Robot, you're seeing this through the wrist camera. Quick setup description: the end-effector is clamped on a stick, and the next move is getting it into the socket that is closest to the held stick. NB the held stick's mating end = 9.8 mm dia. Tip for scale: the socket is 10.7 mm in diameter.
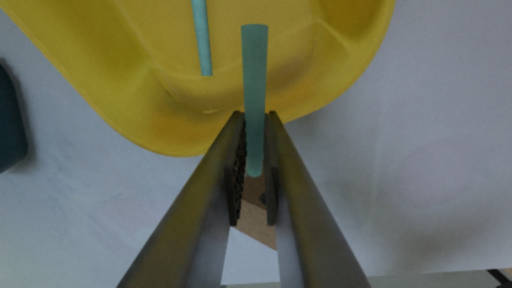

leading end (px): (254, 172)
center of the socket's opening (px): (268, 198)
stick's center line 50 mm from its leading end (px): (254, 87)
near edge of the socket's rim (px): (268, 204)
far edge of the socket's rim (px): (267, 193)
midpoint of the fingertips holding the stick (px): (254, 133)
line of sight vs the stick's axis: 50°
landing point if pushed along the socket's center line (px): (254, 208)
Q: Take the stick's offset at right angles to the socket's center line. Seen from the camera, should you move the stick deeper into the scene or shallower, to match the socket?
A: Deeper
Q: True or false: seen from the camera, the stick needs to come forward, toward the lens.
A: False
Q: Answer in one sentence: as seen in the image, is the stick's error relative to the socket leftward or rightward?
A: Its error is leftward.
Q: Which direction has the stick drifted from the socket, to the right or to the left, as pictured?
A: It has drifted to the left.
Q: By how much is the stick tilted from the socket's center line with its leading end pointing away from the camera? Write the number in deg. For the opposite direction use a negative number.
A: 2
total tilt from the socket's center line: 2°
